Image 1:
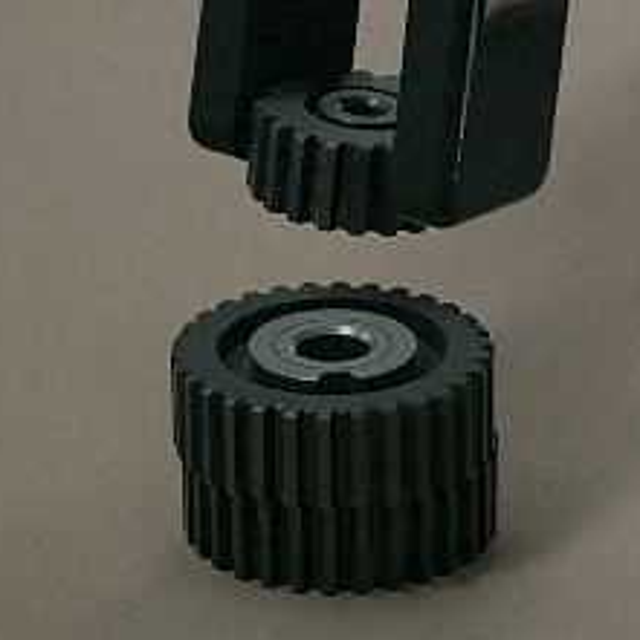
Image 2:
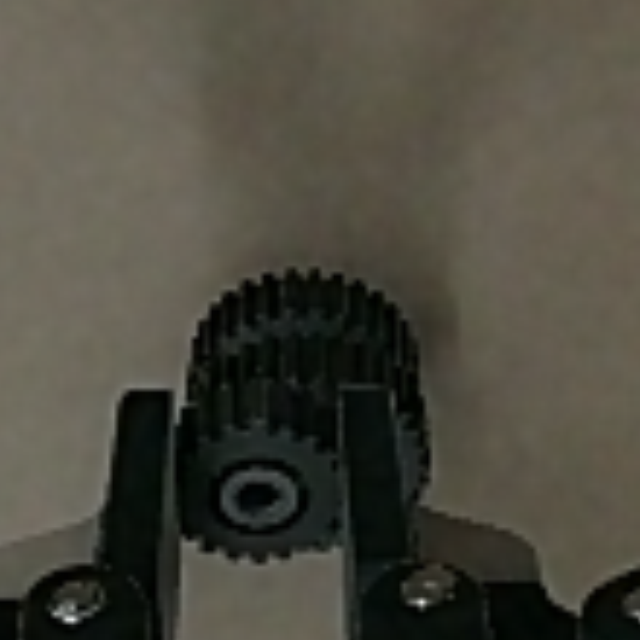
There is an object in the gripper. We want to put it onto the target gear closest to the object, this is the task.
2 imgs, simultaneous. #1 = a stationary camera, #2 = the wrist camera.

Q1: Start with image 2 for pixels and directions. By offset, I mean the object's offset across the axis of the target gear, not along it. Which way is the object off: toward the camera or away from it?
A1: Toward the camera, 12.9 mm.

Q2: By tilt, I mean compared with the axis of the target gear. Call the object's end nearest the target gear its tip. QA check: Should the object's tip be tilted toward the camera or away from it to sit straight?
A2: The tip should be tilted 4° toward the camera.

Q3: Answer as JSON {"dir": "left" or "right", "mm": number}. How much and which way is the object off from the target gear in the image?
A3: {"dir": "left", "mm": 6.6}

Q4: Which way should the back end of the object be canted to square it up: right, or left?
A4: It should be canted left.

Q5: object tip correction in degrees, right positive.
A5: 4

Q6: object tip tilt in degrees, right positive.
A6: -4
